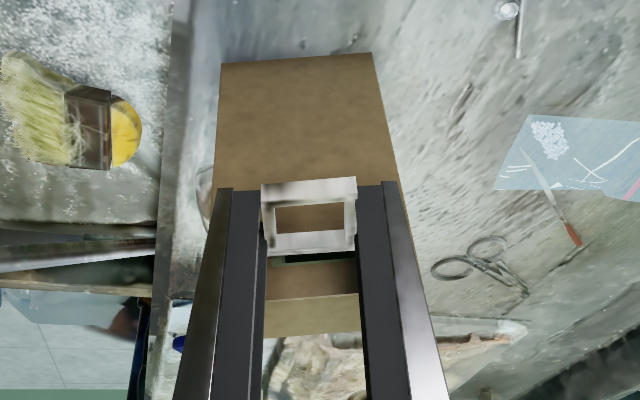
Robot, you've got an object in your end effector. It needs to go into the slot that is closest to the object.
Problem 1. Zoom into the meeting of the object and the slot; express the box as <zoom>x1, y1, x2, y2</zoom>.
<zoom>170, 140, 420, 390</zoom>
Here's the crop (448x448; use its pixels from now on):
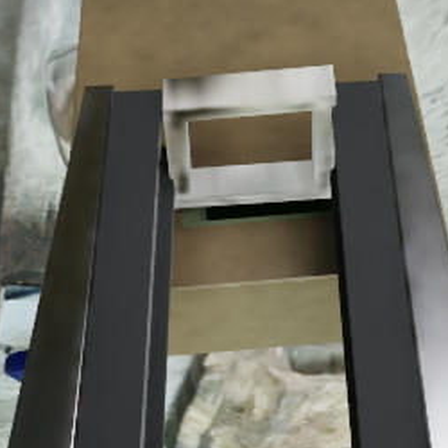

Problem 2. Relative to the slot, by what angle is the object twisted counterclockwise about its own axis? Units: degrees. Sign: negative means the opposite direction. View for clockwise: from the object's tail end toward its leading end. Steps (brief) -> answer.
Across its leading end, its midline runs from [173, 194] to [331, 183]
Matched to the slot, that would run from [173, 196] to [331, 182]
So it's rolled about 1° clockwise
So: -1

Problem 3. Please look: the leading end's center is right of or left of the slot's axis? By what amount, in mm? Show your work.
Leading end at [252, 189], slot at [290, 190]
Gap along the axis ≈ 2.0 mm
Pushed straight in, it lands at [253, 195]
Its miss has a component of 37.6 px left
Scale that way ≈ 5.64 px/mm
Offset = 37.6 / 5.64 = 6.7 mm
So: 6.7 mm left

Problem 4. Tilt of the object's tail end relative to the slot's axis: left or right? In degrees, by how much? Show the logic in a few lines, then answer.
Leading end at [252, 189]
20 mm back along its center line: [244, 119]
If it were straight, that would be at [246, 120]
The difference has a component of 2.2 px left
At about 6.3 px/mm, that's 2.2 / 6.3 = 0.3 mm
Its tail end leans asin(0.3 / 20) = 1° that way, so its leading end points right
So: 1° left

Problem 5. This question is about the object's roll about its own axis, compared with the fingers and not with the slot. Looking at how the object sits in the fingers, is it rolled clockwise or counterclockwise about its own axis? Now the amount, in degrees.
1° counterclockwise
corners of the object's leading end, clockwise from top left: [173, 180], [330, 169], [333, 197], [173, 208]
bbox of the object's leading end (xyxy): [173, 169, 333, 208]
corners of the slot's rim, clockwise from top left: [199, 174], [376, 160], [384, 206], [201, 221]
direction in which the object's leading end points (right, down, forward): [0.05, 0.62, 0.78]
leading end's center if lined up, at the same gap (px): [290, 184]
